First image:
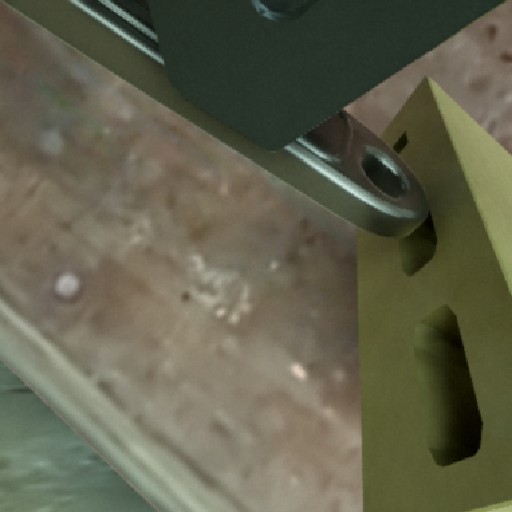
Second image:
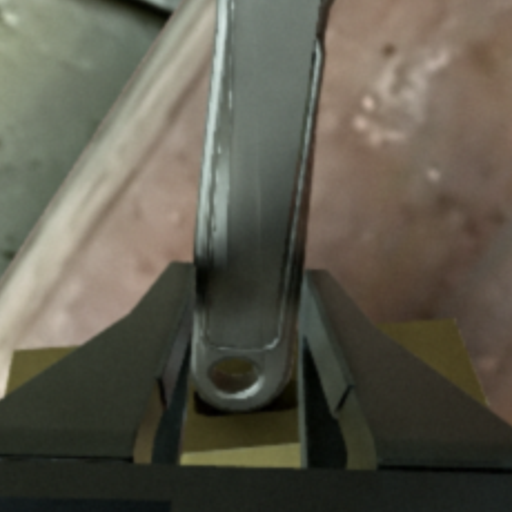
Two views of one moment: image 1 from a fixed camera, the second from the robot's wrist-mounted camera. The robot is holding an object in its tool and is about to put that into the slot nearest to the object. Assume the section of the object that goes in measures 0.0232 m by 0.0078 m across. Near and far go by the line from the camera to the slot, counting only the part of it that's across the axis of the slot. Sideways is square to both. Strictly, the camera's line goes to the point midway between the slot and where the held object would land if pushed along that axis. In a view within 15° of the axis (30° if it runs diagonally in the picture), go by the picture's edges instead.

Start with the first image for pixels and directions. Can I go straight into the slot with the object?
No. Tilt the object's tail end 4° towards the camera, pivoting on its leading end. Roll it 5° counterclockwise, as seen from its tail end. Move the object 2.7 mm down in the image and 4.8 mm away from the camera. Then push it straight in.
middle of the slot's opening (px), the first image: [414, 228]
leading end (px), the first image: [421, 217]
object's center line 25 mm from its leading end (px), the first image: [314, 140]
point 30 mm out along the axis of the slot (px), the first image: [290, 147]
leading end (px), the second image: [236, 405]
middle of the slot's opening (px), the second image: [248, 396]
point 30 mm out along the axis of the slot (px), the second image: [248, 300]
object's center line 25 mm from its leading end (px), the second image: [244, 323]
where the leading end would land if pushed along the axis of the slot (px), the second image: [236, 412]
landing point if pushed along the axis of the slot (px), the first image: [430, 223]

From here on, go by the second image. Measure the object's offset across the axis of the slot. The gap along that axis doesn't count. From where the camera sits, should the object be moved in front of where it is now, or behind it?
behind

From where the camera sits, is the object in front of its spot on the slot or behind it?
in front
